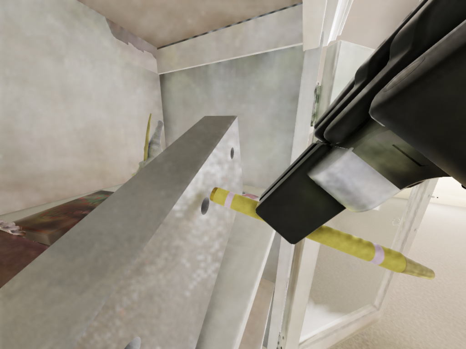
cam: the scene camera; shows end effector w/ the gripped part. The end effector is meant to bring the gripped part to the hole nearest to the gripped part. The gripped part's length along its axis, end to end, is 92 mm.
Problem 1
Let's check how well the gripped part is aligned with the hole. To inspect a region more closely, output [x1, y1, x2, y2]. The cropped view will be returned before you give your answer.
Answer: [180, 140, 280, 240]
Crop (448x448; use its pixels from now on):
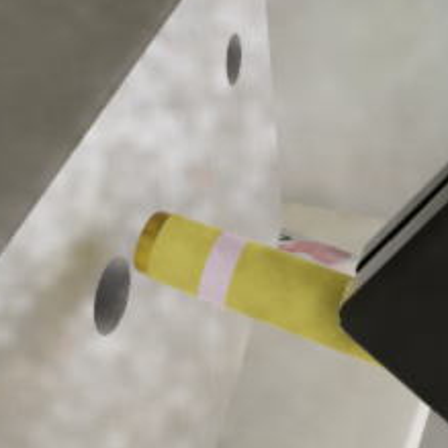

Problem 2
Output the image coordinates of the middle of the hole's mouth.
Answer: (113, 295)

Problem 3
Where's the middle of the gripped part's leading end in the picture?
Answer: (147, 240)

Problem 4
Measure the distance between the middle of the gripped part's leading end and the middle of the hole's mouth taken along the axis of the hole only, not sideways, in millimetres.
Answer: 4.4 mm

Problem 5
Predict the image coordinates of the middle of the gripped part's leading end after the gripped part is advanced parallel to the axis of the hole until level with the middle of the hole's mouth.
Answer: (111, 235)

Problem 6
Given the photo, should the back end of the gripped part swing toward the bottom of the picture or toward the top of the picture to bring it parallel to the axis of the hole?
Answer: Up

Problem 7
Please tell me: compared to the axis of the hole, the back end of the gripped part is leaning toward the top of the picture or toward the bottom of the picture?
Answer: Down

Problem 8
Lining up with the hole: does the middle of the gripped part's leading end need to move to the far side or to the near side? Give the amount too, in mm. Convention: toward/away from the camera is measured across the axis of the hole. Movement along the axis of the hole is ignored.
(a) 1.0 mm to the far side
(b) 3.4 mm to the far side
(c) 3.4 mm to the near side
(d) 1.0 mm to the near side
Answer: b

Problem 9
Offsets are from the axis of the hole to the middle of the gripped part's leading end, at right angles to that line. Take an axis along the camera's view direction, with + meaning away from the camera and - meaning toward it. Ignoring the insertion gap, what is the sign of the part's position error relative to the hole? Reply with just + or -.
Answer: -

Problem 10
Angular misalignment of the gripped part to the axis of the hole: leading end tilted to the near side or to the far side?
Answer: Near side

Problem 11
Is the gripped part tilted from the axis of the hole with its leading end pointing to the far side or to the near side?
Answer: Near side

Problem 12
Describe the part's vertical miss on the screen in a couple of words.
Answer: Too far up

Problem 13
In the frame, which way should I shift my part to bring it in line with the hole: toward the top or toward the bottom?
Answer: bottom
